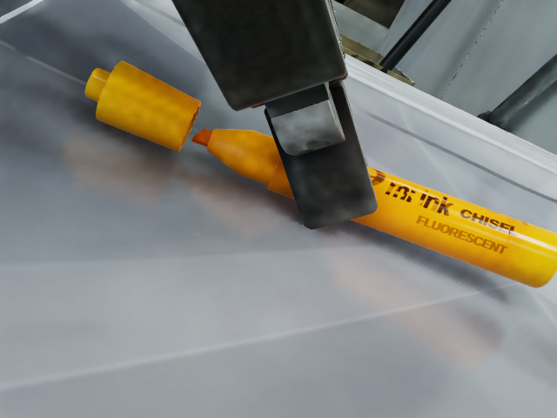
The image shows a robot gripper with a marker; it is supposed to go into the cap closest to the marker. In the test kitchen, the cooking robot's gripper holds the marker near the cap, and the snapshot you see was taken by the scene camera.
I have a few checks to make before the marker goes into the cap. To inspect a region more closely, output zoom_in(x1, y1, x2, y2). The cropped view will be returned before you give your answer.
zoom_in(170, 40, 320, 190)
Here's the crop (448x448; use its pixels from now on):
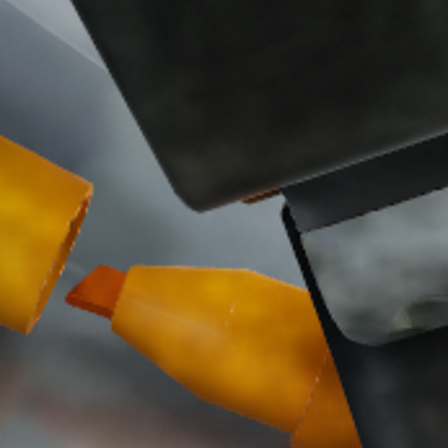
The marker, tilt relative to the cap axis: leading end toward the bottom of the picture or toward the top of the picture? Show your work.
Leading end at (71, 284)
20 mm back along its center line: (259, 352)
If it were straight, that would be at (252, 368)
The difference has a component of 16.6 px toward the top of the picture
At about 9.91 px/mm, that's 16.6 / 9.91 = 1.7 mm
Its tail end leans asin(1.7 / 20) = 5° that way, so its leading end points toward the bottom of the picture
Answer: Down
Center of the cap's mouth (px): (60, 260)
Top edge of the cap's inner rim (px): (89, 195)
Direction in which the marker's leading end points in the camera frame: [-0.94, -0.33, -0.08]
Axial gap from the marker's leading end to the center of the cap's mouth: 1.6 mm
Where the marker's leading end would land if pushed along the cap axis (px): (57, 277)
